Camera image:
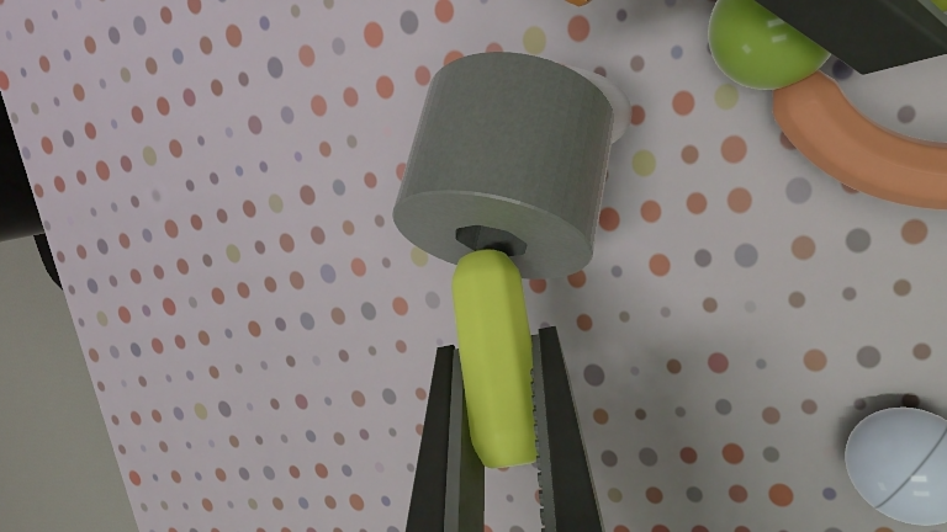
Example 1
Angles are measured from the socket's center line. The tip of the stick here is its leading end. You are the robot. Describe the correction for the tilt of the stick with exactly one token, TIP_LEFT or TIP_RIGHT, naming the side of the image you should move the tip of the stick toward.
TIP_RIGHT

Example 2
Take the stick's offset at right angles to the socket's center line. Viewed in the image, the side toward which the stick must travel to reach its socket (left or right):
Right

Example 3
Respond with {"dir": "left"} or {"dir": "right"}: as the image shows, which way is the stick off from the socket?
{"dir": "left"}

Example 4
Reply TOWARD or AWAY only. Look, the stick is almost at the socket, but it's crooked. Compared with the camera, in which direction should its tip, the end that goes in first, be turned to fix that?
TOWARD

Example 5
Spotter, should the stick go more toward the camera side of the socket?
Yes
